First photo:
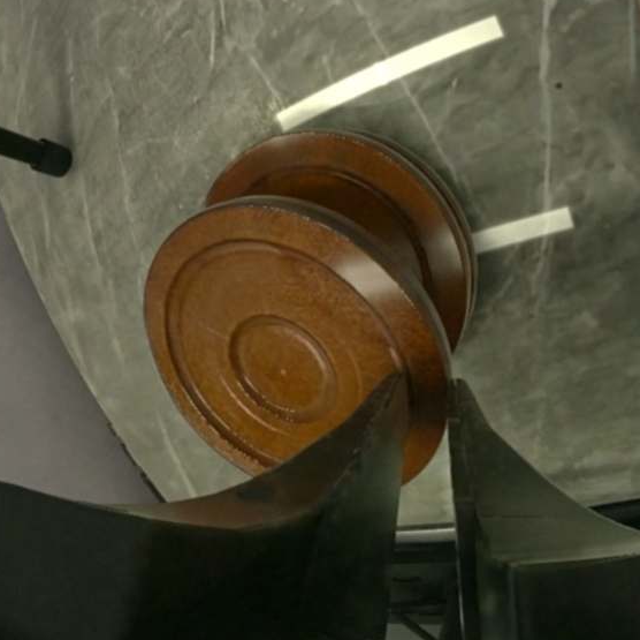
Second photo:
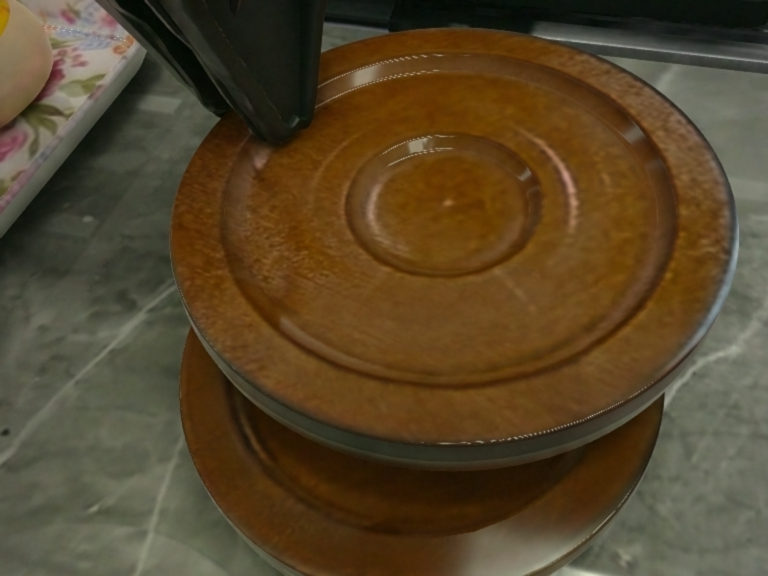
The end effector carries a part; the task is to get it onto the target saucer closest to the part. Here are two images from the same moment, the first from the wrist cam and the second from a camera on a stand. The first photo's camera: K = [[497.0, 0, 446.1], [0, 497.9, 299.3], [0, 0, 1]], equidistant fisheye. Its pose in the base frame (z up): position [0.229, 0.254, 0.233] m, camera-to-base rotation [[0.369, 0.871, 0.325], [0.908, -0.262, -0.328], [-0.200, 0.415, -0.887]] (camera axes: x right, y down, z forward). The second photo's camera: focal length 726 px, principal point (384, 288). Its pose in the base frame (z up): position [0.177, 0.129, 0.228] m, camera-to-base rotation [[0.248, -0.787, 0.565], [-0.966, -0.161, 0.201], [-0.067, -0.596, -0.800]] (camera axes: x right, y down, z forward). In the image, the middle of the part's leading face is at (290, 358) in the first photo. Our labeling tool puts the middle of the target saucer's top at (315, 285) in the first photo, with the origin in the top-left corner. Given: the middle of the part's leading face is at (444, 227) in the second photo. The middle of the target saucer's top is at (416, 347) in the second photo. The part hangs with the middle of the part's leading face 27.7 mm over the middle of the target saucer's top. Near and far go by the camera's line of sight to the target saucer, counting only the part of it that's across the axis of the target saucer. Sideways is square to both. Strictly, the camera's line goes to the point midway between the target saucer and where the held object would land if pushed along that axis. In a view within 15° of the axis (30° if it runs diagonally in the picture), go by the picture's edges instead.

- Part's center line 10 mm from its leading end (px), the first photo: (277, 374)
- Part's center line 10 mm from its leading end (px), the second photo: (445, 194)
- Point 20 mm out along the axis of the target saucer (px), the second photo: (413, 297)
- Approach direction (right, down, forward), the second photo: [0.07, 0.60, 0.80]
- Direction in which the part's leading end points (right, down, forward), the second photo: [0.07, 0.60, 0.80]
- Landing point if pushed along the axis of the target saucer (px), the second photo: (444, 301)
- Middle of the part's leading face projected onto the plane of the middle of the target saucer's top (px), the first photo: (323, 321)
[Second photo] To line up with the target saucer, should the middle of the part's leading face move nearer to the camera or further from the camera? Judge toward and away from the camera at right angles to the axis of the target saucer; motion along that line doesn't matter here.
Nearer
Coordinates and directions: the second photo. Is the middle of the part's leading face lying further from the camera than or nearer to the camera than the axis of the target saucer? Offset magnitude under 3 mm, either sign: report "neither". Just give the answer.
Further
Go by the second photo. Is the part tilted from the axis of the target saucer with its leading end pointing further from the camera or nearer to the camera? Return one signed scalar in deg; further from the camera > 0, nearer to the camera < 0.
0
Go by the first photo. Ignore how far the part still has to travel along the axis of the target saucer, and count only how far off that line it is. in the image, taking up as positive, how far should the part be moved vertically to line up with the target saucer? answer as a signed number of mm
+11.5 mm
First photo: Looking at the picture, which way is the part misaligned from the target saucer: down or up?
Down
